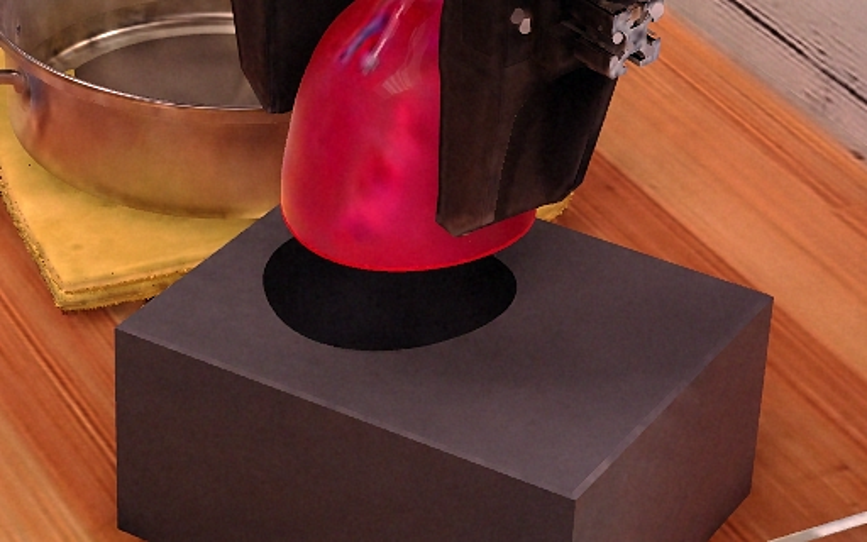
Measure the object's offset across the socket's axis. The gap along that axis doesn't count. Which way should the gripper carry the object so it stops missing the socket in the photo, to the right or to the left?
It should carry it to the left.
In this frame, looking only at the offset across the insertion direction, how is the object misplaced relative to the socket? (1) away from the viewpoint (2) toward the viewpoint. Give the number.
2
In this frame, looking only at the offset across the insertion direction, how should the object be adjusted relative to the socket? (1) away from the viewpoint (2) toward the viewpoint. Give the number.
1
